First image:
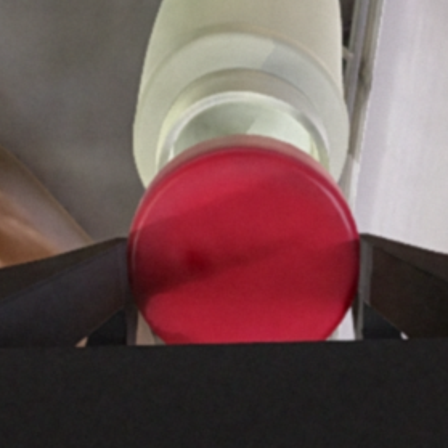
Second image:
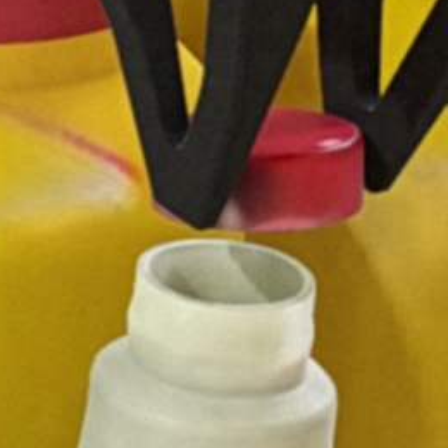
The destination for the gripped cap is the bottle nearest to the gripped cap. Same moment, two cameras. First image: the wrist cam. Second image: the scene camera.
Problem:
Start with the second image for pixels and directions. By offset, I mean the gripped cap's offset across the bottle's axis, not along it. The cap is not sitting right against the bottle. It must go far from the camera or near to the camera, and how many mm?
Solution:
Far from the camera, by 5 mm.
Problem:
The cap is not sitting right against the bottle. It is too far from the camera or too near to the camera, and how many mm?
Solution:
Too near to the camera, by 5 mm.
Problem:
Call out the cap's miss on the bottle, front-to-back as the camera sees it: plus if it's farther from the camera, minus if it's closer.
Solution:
-5 mm
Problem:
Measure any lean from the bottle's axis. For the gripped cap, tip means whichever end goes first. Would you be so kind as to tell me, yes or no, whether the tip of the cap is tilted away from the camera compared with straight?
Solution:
No
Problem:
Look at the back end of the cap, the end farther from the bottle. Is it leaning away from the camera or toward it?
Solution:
Away
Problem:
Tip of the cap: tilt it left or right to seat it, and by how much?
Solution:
Left by 6°
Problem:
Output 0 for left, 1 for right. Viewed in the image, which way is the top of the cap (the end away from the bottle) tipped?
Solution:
0
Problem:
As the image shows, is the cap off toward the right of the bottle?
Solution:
Yes
